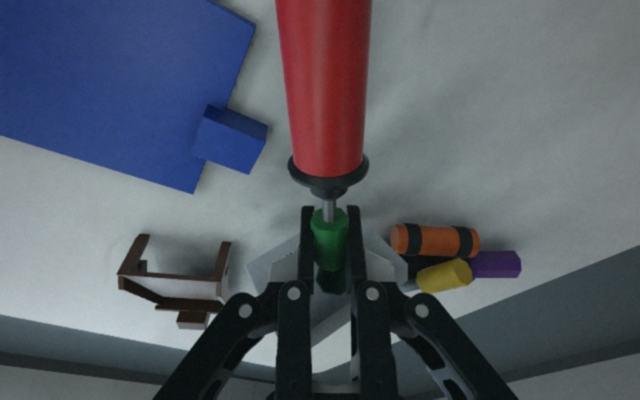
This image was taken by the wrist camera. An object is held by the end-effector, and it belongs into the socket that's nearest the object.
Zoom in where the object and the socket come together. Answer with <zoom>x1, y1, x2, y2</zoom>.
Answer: <zoom>230, 180, 420, 370</zoom>
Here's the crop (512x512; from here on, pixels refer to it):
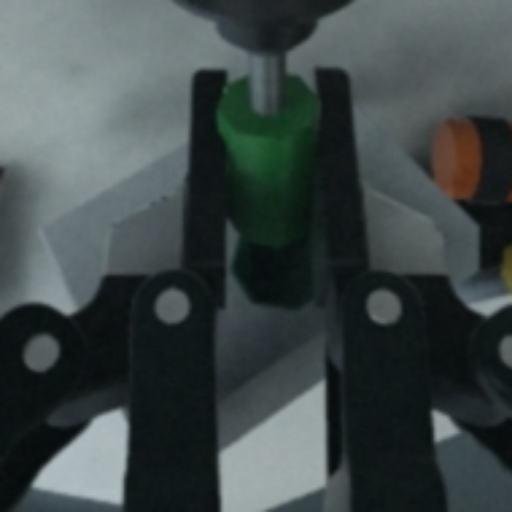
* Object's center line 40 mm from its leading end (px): (267, 46)
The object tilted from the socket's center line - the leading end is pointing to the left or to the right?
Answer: Left
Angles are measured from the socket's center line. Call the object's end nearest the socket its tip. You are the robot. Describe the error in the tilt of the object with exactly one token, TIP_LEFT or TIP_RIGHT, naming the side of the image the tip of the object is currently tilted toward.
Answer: TIP_LEFT
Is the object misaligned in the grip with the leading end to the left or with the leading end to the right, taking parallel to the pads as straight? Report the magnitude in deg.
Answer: Right, 3°
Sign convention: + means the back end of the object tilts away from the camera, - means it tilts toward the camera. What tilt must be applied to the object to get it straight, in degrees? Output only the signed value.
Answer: -3
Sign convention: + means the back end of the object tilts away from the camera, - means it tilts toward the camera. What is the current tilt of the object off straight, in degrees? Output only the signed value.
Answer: +3
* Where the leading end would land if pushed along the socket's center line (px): (285, 254)
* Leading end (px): (271, 210)
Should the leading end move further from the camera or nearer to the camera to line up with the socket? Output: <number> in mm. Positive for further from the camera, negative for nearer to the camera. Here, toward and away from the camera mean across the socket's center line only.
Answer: -0.4
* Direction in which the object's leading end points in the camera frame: [0.04, 0.76, 0.64]
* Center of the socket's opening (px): (285, 256)
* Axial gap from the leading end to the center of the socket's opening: 16.4 mm
